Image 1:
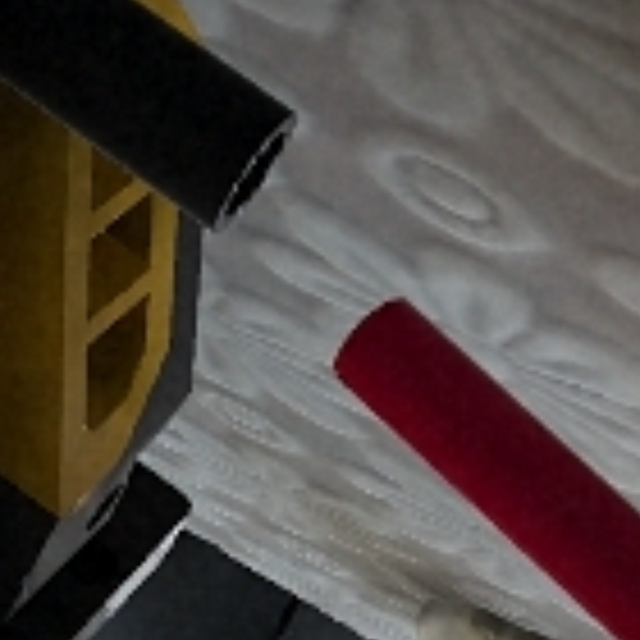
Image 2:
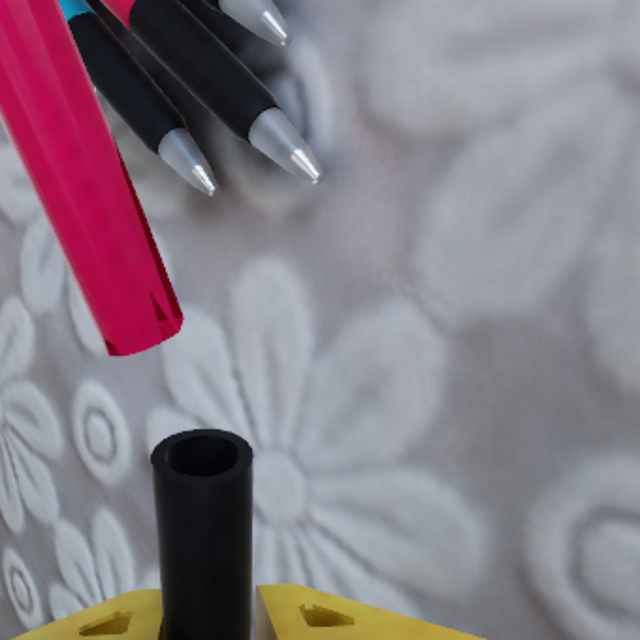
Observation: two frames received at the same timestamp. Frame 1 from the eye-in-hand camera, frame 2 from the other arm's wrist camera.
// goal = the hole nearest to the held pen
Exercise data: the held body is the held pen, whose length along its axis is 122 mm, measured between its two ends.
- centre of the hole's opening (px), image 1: (256, 173)
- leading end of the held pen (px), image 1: (372, 339)
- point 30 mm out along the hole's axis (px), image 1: (592, 414)
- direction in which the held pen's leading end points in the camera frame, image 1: [-0.71, -0.65, 0.28]
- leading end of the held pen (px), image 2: (147, 336)
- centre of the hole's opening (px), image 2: (203, 455)
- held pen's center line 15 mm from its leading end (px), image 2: (76, 168)
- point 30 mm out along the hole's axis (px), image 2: (193, 134)
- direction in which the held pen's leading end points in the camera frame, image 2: [0.36, 0.86, 0.35]
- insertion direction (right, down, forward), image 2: [0.04, 0.88, 0.48]
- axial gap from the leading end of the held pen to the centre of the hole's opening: 13.9 mm
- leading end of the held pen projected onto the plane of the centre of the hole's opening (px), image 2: (156, 471)
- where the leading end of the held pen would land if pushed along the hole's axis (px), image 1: (213, 226)
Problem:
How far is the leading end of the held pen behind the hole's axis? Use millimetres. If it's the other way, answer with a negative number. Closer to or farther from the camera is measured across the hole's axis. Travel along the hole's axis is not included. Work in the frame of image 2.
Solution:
-2.6
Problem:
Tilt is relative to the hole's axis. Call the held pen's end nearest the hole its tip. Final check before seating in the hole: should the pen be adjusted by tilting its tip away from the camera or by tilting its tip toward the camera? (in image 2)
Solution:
It should be adjusted by tilting its tip 7° away from the camera.
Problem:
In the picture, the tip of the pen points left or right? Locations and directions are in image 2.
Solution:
right
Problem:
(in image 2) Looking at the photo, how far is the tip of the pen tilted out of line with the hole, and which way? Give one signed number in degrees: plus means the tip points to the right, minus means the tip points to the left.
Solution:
19°
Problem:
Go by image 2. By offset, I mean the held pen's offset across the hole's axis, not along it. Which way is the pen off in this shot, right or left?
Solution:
It's off to the left.
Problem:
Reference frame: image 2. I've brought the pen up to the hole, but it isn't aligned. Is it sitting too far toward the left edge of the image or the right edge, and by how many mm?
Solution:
The left edge, 4.6 mm
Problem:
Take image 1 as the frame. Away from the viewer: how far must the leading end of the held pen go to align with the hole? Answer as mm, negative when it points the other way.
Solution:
2.1
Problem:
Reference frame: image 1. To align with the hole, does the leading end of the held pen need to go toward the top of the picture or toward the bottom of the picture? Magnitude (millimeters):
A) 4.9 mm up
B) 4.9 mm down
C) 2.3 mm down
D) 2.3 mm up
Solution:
A
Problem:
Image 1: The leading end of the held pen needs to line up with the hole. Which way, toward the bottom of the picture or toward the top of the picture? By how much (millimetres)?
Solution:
4.9 mm up
